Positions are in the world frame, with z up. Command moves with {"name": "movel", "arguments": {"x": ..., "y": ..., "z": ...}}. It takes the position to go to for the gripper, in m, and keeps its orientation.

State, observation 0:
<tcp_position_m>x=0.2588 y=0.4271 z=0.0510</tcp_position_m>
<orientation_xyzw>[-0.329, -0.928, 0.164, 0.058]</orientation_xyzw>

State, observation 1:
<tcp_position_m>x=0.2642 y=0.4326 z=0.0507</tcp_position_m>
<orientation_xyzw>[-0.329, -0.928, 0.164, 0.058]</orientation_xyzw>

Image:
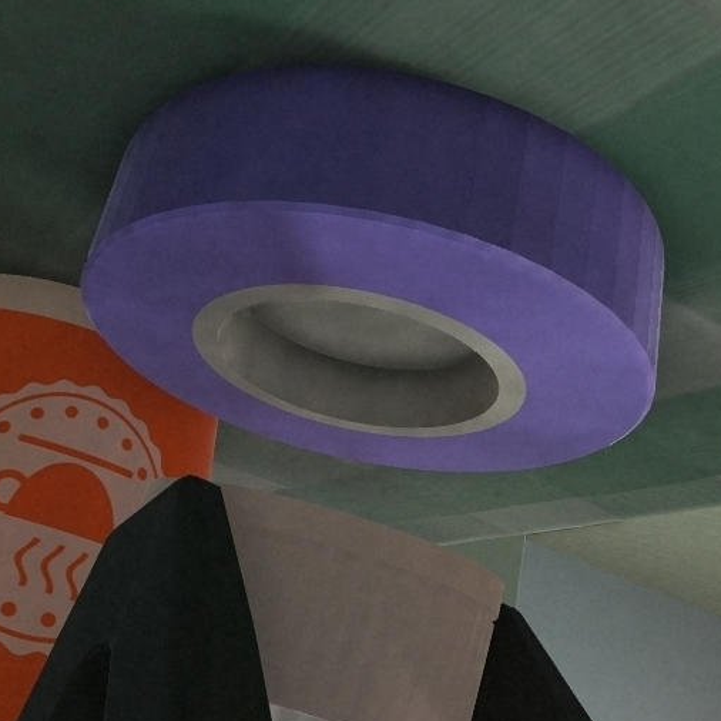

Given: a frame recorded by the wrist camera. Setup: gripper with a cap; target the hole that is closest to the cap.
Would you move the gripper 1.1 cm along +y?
{"name": "movel", "arguments": {"x": 0.2642, "y": 0.4436, "z": 0.0507}}
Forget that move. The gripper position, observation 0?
x=0.2588 y=0.4271 z=0.0510
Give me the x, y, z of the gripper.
x=0.2642 y=0.4326 z=0.0507
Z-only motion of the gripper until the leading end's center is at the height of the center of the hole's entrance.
{"name": "movel", "arguments": {"x": 0.2642, "y": 0.4326, "z": 0.0220}}
